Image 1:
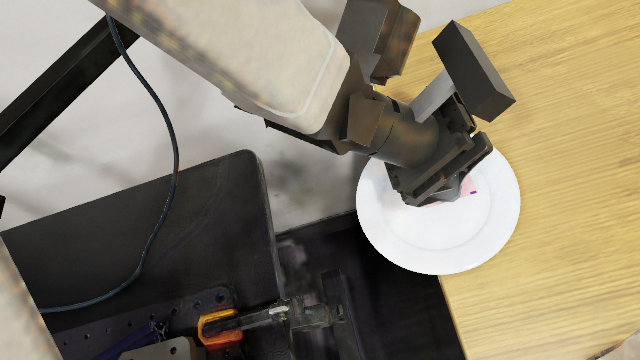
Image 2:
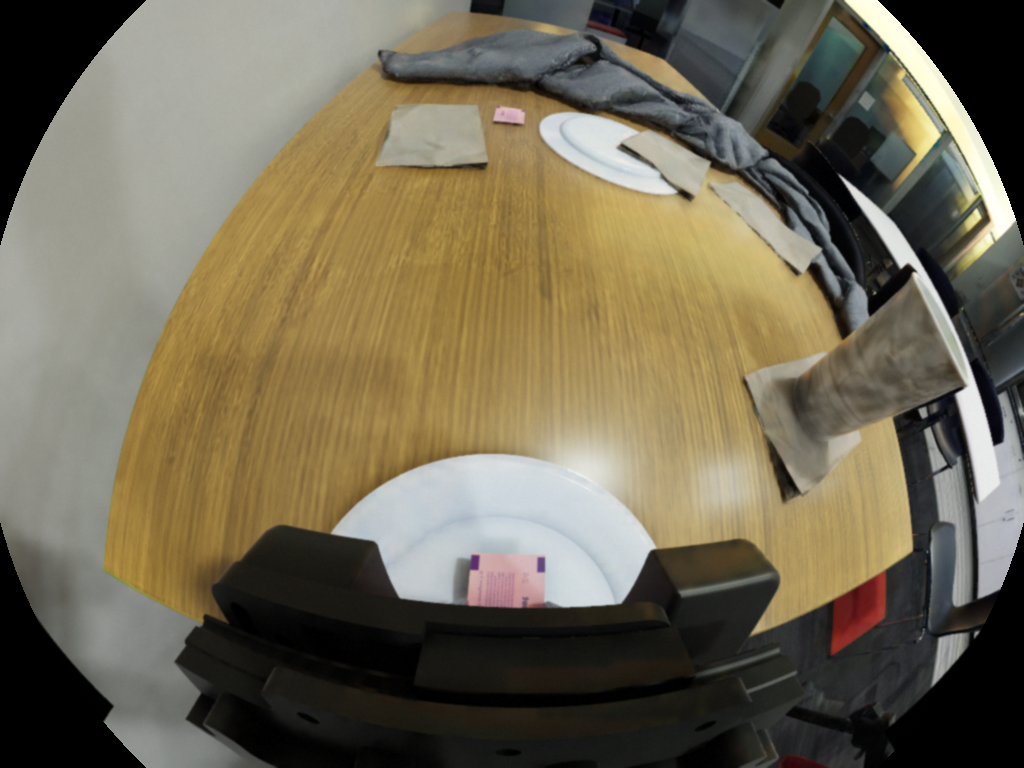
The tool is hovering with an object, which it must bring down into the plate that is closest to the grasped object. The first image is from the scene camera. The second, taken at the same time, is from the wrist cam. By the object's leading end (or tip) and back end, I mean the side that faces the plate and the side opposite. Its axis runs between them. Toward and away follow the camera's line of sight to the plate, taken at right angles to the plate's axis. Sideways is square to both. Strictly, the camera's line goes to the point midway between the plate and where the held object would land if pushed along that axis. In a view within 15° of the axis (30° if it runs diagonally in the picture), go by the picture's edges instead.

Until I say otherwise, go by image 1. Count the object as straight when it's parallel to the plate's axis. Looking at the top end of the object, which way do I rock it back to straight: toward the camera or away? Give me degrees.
Toward the camera, 8.1°
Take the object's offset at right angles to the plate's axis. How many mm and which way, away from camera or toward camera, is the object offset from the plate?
4.4 mm away from the camera.
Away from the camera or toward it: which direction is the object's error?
Away from the camera.
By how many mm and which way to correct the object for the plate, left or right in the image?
14.1 mm left
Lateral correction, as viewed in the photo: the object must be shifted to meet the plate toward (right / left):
Left
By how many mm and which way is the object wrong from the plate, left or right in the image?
14.1 mm right
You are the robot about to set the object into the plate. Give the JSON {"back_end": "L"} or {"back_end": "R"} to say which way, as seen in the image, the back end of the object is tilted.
{"back_end": "L"}
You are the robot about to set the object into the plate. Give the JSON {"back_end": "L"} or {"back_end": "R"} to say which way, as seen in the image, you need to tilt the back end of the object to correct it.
{"back_end": "R"}
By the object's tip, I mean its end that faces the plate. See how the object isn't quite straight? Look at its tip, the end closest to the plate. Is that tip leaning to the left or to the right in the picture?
Right
